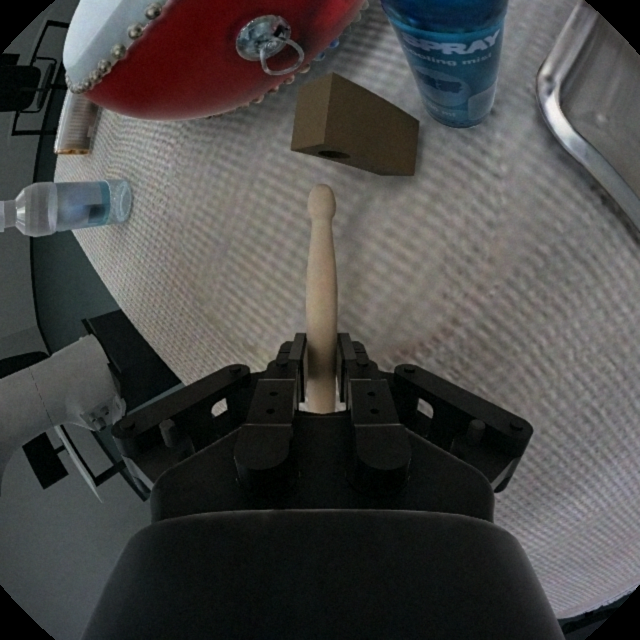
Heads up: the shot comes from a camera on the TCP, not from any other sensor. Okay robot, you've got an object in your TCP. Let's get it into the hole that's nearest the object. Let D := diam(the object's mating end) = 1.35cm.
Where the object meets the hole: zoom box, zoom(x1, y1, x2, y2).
zoom(260, 110, 420, 270)
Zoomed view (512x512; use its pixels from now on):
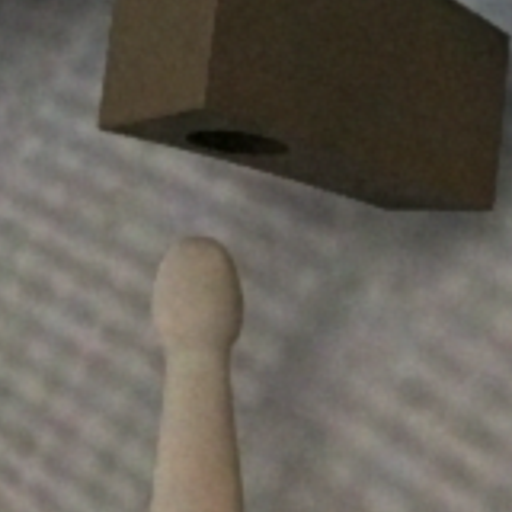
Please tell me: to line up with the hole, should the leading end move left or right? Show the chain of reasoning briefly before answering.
Leading end at (197, 236), hole at (237, 143)
Gap along the axis ≈ 13.3 mm
Pushed straight in, it lands at (207, 151)
Its miss has a component of 28.6 px left
Scale that way ≈ 7.05 px/mm
Offset = 28.6 / 7.05 = 4.1 mm
Answer: right
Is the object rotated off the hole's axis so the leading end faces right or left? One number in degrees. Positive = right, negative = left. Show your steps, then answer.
Leading end at (197, 236)
30 mm back along its center line: (198, 435)
If it were straight, that would be at (175, 433)
The difference has a component of 23.0 px right
At about 6.72 px/mm, that's 23.0 / 6.72 = 3.4 mm
Its back end leans asin(3.4 / 30) = 7° that way, so its leading end points left
Answer: -7
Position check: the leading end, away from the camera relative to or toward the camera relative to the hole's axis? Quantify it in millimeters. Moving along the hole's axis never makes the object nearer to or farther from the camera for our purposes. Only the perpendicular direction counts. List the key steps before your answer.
Leading end at (197, 236), hole at (237, 143)
Gap along the axis ≈ 13.3 mm
Pushed straight in, it lands at (207, 151)
Its miss has a component of 11.7 px away from the camera
Scale that way ≈ 1.43 px/mm
Offset = 11.7 / 1.43 = 8.2 mm
Answer: 8.2 mm away
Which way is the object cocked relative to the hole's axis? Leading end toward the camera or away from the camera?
away
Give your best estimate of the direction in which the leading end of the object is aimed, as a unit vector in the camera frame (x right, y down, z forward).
[0.00, -0.96, -0.28]
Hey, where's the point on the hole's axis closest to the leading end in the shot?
(226, 233)
